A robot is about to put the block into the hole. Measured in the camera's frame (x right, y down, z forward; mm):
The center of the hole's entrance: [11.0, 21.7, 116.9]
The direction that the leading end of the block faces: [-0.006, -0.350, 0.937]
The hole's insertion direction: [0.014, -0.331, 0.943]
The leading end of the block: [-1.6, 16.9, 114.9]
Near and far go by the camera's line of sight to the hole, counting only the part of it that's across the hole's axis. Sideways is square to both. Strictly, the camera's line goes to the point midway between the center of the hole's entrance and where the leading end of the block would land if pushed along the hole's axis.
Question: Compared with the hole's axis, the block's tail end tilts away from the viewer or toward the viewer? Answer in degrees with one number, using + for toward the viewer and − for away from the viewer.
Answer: -1

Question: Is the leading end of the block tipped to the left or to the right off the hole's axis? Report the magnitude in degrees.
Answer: left, 1°

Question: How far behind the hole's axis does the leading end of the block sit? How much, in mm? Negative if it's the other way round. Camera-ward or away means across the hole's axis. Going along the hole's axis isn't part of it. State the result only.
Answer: -5.9

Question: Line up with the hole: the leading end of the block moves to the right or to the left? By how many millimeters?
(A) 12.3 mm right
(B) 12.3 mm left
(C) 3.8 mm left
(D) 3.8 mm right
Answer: A
